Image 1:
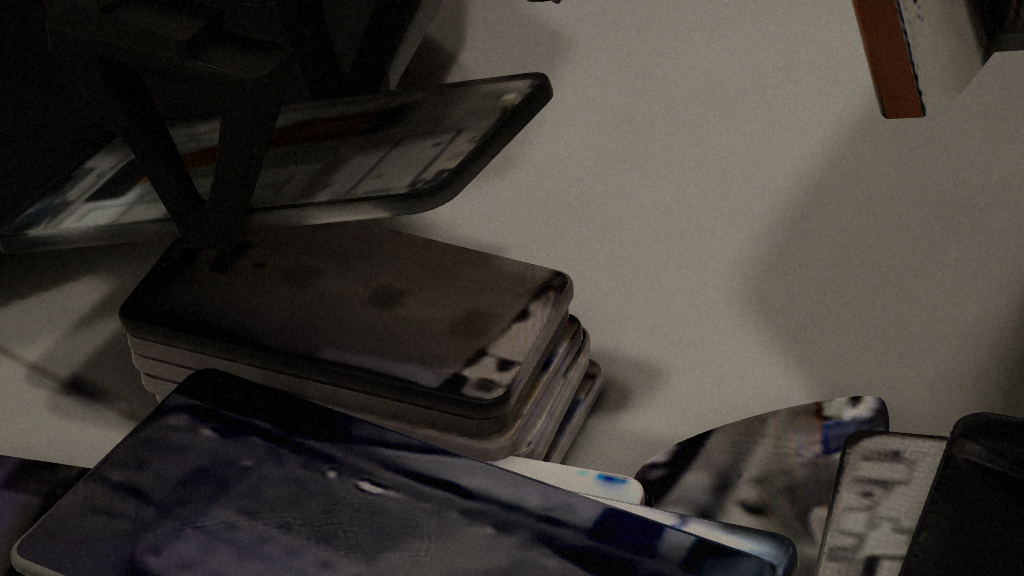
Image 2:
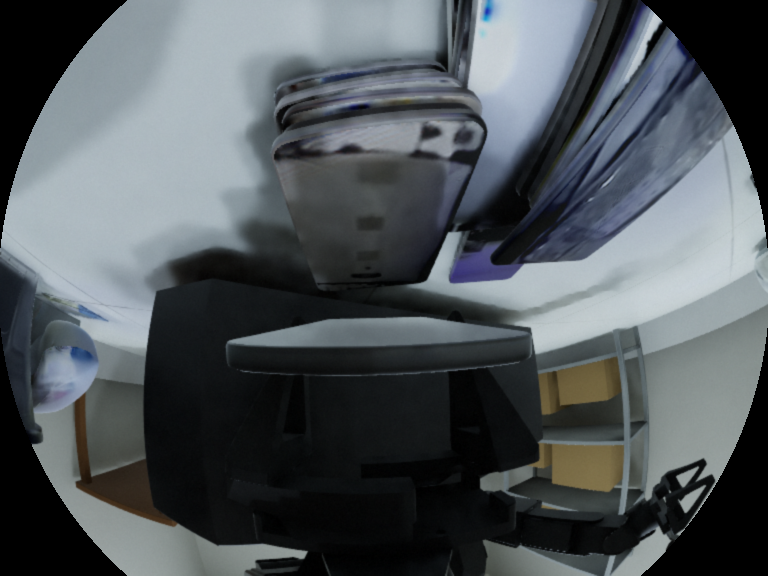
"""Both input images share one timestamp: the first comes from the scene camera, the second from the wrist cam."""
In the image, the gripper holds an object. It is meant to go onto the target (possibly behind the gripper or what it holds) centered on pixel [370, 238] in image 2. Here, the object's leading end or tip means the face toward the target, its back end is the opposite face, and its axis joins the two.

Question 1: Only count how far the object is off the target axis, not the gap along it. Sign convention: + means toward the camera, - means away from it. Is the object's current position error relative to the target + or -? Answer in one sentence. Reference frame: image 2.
The error is -.
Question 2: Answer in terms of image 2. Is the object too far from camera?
Yes
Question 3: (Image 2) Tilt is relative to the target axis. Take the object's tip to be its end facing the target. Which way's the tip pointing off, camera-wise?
Toward the camera.
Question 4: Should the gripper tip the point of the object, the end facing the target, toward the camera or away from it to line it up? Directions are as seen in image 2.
Away from it
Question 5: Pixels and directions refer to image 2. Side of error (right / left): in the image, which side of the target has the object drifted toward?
Right
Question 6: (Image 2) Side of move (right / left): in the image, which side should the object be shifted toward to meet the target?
Left
